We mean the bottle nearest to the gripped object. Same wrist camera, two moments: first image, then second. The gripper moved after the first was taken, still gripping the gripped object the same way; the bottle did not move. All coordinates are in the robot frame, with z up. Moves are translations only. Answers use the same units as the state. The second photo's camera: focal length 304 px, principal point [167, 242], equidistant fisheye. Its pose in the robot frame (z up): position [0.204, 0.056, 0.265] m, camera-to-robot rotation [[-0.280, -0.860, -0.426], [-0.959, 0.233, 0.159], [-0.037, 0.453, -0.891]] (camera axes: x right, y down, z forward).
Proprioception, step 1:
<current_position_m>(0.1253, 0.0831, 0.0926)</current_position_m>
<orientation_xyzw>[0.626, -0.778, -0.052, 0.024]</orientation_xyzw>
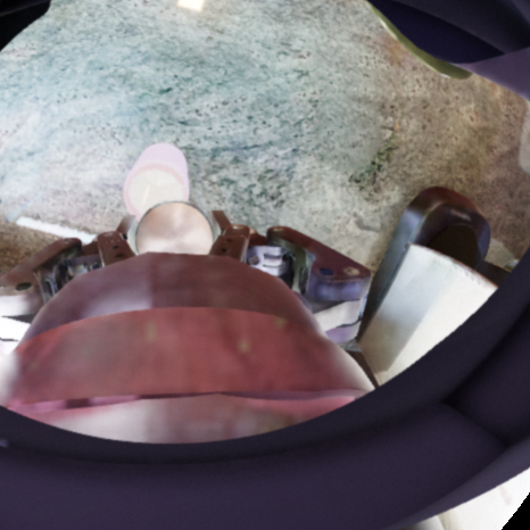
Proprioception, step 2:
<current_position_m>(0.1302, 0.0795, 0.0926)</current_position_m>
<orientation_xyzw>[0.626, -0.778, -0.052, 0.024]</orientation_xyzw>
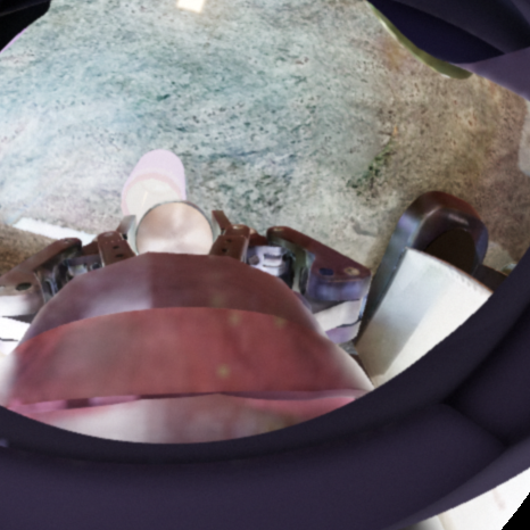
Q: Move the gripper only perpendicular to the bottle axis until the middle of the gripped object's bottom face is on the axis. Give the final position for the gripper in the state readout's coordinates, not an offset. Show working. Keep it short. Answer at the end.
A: Now at (0.1302, 0.0795, 0.0926)
Move by (0.0173, 0.0103, 0.0000)
x: 0.1302 + 0.0173 = 0.1475
y: 0.0795 + 0.0103 = 0.0898
z: 0.0926 + 0.0000 = 0.0926
So: (0.1475, 0.0898, 0.0926)

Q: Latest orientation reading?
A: [0.626, -0.778, -0.052, 0.024]
